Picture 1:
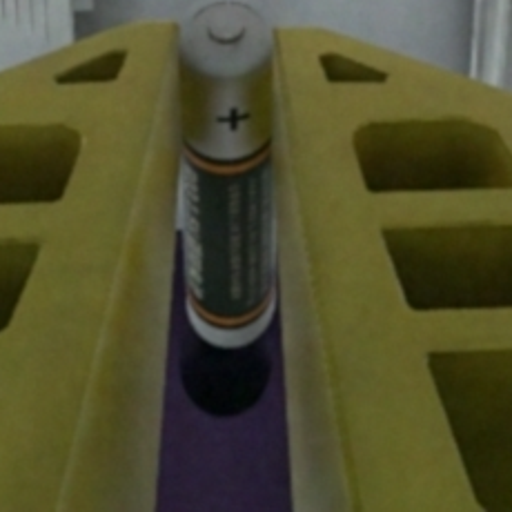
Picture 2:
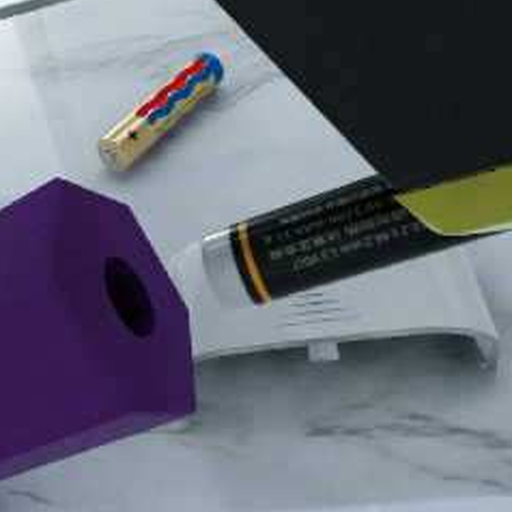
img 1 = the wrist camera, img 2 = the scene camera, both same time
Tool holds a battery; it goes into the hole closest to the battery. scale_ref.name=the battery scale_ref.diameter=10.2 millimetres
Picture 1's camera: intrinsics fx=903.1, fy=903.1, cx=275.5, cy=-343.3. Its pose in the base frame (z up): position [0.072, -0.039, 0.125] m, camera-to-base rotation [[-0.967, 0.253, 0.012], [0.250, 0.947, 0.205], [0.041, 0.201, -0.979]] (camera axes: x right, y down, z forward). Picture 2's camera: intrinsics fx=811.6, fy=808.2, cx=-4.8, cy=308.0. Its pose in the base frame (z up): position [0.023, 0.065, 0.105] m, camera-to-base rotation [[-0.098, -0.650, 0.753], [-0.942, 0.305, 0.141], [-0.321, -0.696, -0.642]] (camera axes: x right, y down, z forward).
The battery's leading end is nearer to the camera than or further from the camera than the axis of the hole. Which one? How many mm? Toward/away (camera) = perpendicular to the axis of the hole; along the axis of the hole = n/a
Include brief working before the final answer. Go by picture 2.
Picture 2: leading end at [213, 275], hole at [130, 296]
Picture 1: leading end at [231, 301], hole at [225, 358]
Let g be the gap along the axis, d the offset away from picture 2's camera, and s the offset downward in picture 2
s ≈ 1.8 mm
In picture 2 it looks 10.1 mm out along the axis: 0.91 g + 0.41 d = 10.1
In picture 1 it looks 0.8 mm across the axis (right is positive): -0.75 d + 0.66 s = 0.8
Solving: g = 10.9 mm, d = 0.5 mm
Answer: 0.5 mm further
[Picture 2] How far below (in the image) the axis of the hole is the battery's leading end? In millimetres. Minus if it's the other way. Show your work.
Leading end at [213, 275], hole at [130, 296]
Gap along the axis ≈ 10.8 mm
Pushed straight in, it lands at [137, 309]
Its miss has a component of 14.2 px toward the bottom of the picture
Scale that way ≈ 7.82 px/mm
Offset = 14.2 / 7.82 = 1.8 mm
Answer: 1.8
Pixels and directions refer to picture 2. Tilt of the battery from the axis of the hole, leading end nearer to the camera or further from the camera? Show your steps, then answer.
If it were straight, the battery would be seen about 72° from end-on
It's seen about 77° from end-on
Its back end leans 77 - 72 = 5° further from the camera, so its leading end points nearer to the camera
Answer: Nearer
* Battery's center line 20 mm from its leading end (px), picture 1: [229, 190]
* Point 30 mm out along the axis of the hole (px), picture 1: [222, 238]
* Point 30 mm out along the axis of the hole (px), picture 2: [365, 190]
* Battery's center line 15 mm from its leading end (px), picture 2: [342, 233]
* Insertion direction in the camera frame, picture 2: [-0.75, 0.38, 0.54]
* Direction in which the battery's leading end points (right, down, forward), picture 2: [-0.83, 0.29, 0.47]
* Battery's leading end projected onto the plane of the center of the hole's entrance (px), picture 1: [231, 341]
